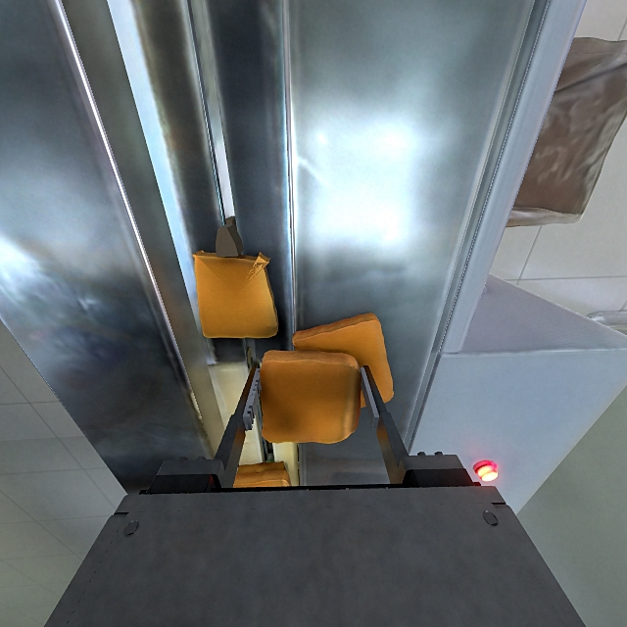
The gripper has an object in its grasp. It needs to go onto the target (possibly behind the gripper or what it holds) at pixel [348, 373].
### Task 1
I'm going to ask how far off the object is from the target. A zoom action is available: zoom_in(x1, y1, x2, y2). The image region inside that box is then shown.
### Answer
zoom_in(70, 200, 400, 530)
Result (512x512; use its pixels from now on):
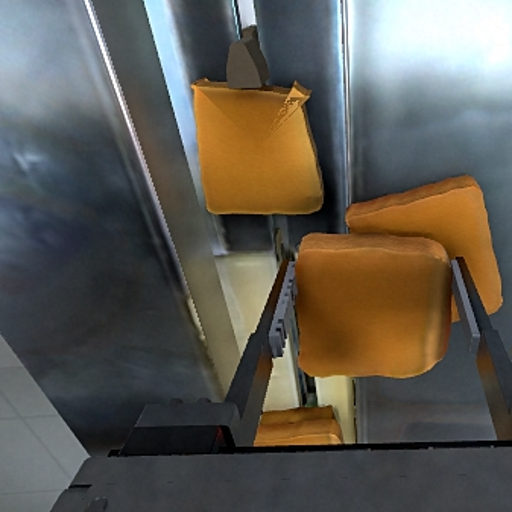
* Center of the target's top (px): (432, 269)
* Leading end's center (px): (373, 301)
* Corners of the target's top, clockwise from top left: (342, 219), (485, 181), (506, 311), (390, 338)
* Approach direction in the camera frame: [-0.05, -0.47, 0.88]
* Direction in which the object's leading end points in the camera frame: [-0.02, -0.48, 0.88]
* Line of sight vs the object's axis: 47°
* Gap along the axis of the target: 5 mm
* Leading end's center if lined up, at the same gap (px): (433, 276)
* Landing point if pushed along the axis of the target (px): (373, 293)
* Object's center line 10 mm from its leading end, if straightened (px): (374, 316)
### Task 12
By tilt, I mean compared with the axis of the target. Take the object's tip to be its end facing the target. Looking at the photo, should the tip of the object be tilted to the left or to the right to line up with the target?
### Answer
To the left.
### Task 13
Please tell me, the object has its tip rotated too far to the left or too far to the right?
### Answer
Too far to the right.
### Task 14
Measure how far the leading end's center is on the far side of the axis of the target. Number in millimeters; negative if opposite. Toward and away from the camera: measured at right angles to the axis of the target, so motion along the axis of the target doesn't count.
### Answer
11
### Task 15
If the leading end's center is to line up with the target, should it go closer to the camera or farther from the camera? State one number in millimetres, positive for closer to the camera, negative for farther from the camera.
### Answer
11
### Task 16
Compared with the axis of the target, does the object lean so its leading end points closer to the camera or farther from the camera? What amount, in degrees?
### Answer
0°
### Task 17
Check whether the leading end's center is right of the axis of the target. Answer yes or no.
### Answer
No
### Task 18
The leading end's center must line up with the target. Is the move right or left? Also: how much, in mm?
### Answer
33 mm right
